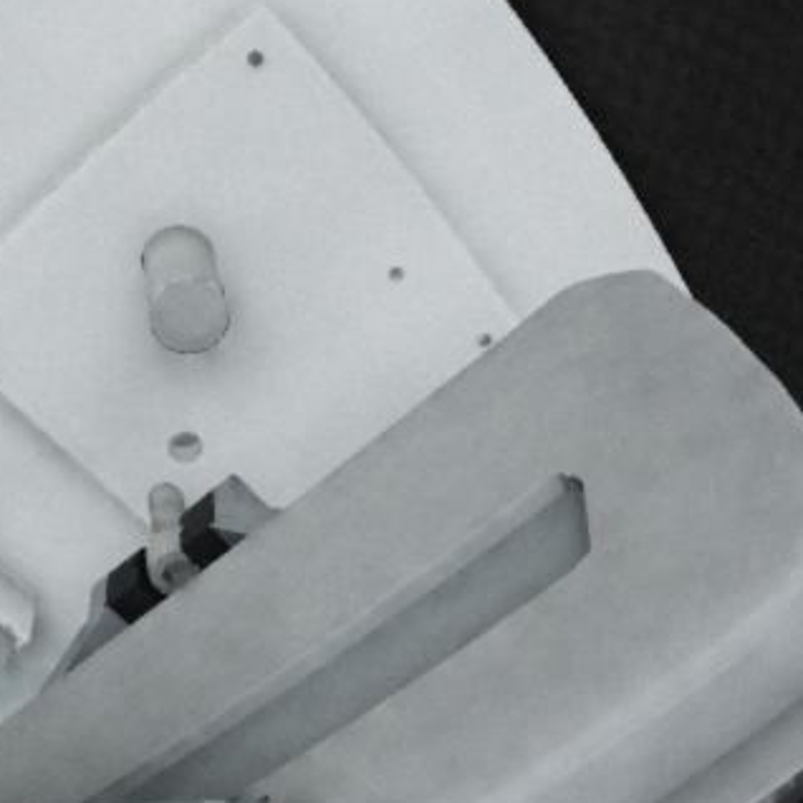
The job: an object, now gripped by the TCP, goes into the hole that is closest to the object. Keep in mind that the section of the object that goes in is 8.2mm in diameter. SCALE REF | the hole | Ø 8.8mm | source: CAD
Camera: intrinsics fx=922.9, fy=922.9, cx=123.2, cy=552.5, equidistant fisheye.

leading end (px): (165, 496)
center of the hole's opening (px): (185, 448)
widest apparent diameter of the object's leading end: 36 px
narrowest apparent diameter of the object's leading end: 29 px
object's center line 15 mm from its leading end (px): (172, 535)
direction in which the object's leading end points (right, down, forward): [-0.07, -0.61, 0.79]
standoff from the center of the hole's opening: 27.5 mm
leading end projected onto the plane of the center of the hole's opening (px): (161, 443)
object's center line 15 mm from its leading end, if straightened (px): (167, 531)
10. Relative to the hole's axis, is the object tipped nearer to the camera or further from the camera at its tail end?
further
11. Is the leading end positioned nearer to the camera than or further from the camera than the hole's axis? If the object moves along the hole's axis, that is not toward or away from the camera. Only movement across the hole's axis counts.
nearer
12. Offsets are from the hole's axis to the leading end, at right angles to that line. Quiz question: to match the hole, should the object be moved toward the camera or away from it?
Away from it
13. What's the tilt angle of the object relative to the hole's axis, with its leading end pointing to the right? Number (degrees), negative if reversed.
-4
